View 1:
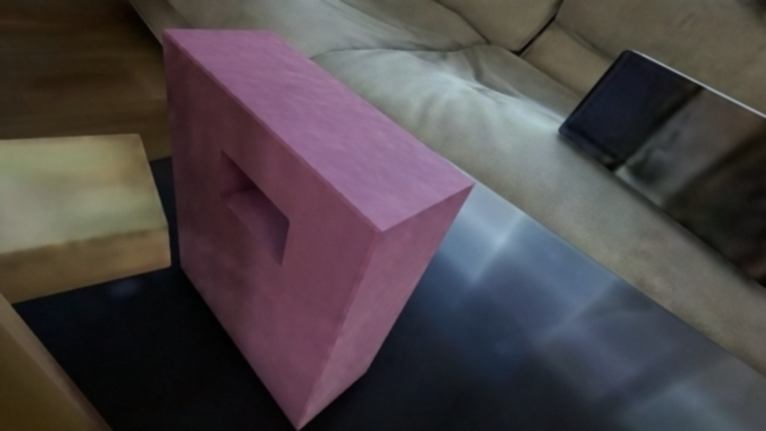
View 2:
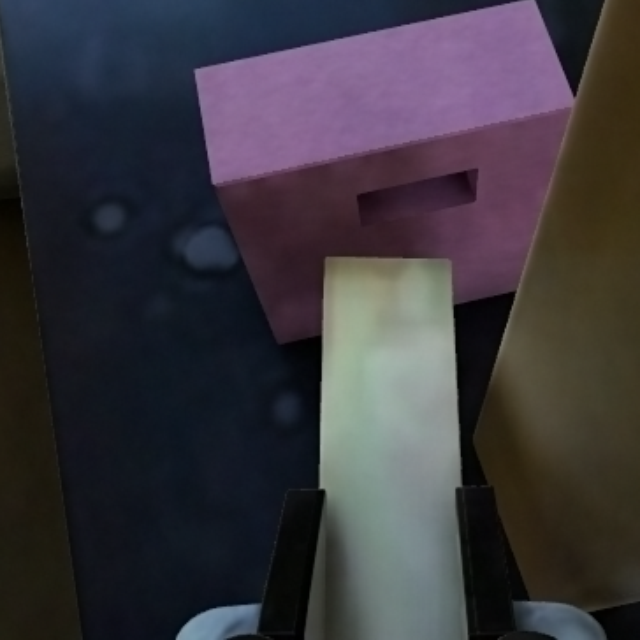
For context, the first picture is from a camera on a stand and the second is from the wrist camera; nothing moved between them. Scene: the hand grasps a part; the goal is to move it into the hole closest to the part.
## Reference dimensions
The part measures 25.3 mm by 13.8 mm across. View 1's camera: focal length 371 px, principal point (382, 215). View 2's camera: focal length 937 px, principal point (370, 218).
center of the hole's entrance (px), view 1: (251, 207)
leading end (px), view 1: (155, 199)
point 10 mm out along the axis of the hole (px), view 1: (206, 222)
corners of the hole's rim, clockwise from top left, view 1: (221, 147), (290, 220), (281, 267), (220, 196)
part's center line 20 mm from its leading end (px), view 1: (21, 217)
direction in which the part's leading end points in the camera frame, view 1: [0.79, -0.18, 0.58]
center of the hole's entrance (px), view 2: (418, 198)
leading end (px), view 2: (385, 271)
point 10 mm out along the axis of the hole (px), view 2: (429, 238)
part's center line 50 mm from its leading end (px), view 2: (389, 523)
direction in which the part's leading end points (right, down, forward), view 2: [0.00, -0.88, 0.48]
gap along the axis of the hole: 15 mm
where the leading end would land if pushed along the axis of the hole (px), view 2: (370, 209)
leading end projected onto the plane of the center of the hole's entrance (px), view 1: (225, 180)
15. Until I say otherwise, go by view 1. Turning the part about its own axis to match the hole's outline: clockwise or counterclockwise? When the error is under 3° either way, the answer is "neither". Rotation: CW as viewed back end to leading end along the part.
counterclockwise
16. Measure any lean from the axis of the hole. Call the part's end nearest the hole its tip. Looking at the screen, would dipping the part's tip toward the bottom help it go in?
No
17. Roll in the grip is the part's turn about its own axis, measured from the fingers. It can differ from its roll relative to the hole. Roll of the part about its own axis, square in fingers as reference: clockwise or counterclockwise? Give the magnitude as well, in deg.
clockwise, 6°
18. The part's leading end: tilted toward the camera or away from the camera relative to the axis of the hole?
toward
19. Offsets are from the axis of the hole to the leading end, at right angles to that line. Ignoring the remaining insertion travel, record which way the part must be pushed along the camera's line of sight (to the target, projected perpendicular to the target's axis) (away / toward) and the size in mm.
Toward, 7 mm
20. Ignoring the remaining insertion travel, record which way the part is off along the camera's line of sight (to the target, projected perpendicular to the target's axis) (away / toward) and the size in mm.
Away, 7 mm
